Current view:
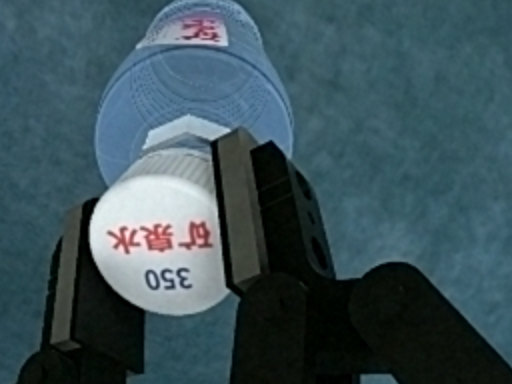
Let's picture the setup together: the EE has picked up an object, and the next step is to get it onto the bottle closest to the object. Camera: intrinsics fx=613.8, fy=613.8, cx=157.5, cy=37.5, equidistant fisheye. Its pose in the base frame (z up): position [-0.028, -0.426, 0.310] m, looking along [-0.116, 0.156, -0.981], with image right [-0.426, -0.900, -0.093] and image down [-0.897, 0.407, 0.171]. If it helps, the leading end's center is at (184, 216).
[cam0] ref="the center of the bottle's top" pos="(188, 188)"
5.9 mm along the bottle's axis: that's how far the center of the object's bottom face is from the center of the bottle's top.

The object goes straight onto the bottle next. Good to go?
No. Swing the object's tail end 13° to the right, pivoting on its leading end. Shift the object 5 mm nearer to the camera. Then push it straight on.
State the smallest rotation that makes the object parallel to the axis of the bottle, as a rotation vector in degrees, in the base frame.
[11, -6, 0]
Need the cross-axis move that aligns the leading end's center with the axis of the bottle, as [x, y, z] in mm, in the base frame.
[3.8, -2.5, 0.0]
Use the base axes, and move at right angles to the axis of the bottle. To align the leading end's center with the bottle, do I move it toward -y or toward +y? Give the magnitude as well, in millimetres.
2 mm -y
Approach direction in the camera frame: [0.09, -0.17, 0.98]
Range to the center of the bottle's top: 14.3 cm
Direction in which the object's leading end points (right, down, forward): [0.31, -0.15, 0.94]
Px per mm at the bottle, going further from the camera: 3.9
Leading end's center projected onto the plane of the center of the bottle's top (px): (185, 205)
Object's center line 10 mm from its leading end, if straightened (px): (181, 237)
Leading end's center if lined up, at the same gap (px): (187, 198)
